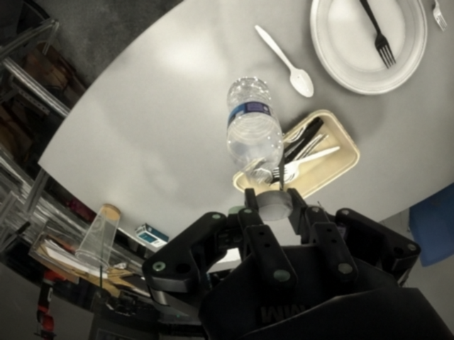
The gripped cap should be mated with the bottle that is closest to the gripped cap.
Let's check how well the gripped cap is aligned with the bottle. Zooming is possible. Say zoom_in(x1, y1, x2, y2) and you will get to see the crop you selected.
zoom_in(230, 130, 330, 230)
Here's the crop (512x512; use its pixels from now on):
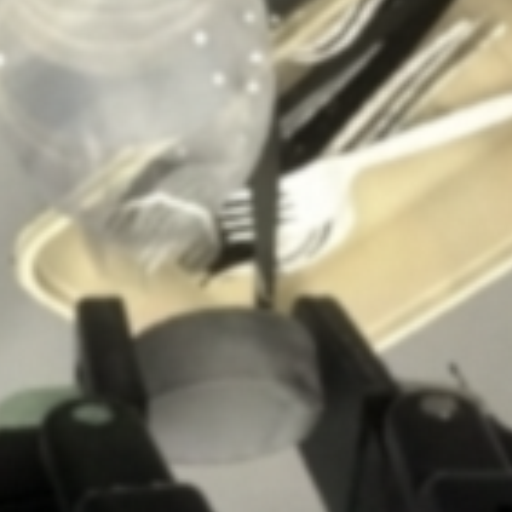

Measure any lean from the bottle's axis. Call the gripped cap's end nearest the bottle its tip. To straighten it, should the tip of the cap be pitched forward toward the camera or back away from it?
The tip should be pitched back away from the camera.

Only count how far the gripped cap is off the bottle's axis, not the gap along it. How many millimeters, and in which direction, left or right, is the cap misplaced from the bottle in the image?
8 mm, right

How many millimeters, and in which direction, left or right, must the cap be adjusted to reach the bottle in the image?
8 mm, left

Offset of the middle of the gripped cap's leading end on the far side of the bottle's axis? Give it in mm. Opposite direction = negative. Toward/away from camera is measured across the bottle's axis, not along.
-8

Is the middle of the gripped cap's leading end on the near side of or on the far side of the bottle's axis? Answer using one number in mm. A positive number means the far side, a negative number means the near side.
-8

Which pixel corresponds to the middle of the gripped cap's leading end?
(215, 355)

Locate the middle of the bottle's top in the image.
(152, 246)

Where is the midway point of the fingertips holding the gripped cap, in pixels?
(203, 352)

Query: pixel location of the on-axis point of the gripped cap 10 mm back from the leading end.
(221, 415)

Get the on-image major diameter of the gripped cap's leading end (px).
199 px

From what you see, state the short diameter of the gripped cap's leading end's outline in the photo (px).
94 px

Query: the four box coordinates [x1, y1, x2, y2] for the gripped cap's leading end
[115, 303, 312, 399]

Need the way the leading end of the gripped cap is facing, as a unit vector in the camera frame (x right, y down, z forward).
[0.01, -0.80, 0.60]

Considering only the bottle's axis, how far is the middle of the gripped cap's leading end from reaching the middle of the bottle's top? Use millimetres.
33 mm

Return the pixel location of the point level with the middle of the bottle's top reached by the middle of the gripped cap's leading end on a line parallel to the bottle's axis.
(192, 206)

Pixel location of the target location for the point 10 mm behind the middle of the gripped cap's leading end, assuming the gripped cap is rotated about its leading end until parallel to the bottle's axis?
(222, 408)

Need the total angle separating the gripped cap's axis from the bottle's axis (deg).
11°
